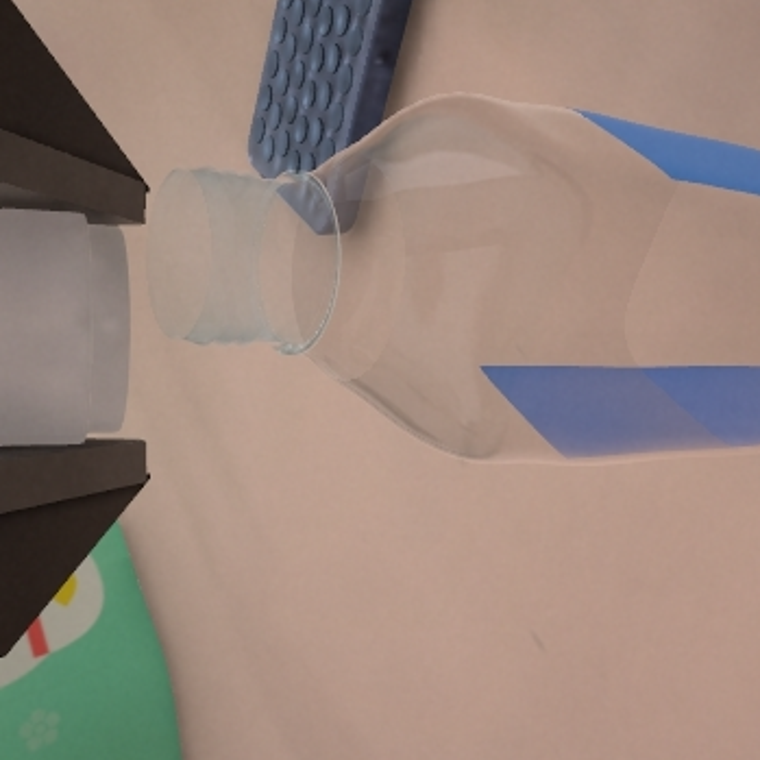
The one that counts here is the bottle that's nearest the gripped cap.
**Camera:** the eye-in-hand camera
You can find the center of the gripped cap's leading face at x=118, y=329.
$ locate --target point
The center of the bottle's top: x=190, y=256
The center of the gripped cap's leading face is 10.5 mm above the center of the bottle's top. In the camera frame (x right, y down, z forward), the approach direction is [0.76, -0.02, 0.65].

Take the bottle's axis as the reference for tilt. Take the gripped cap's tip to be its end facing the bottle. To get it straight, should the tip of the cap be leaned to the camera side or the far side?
Lean it 13° to the far side.
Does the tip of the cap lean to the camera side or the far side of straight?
It leans to the camera side, by 13°.
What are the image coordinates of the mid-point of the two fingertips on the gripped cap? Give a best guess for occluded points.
x=57, y=332
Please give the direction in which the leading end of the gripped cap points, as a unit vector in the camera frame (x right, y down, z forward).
[0.88, 0.00, 0.47]
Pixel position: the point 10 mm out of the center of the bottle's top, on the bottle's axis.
x=121, y=251
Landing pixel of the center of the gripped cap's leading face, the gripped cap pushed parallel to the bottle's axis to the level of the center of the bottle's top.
x=191, y=331
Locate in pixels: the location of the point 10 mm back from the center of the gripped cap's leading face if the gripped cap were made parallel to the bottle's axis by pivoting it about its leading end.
x=42, y=328
